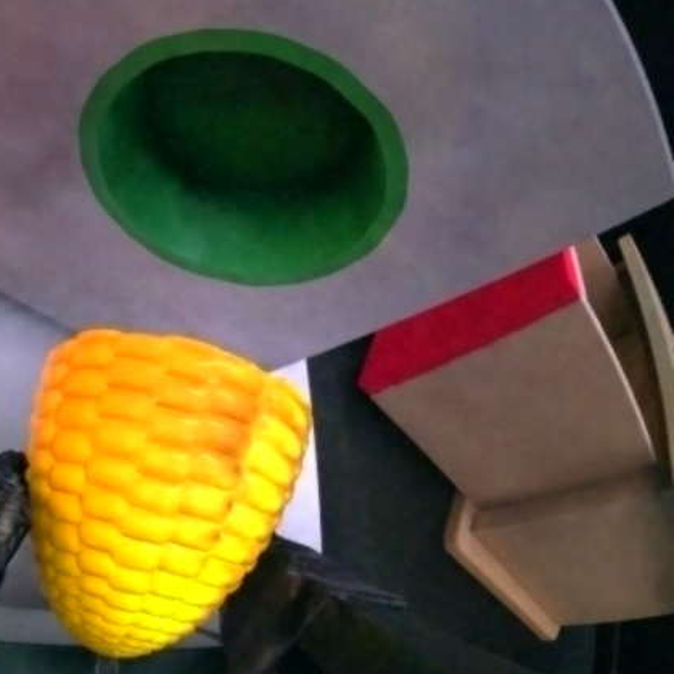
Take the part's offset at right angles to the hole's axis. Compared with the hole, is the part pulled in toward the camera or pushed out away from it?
Pushed out
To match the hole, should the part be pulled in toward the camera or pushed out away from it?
Pulled in
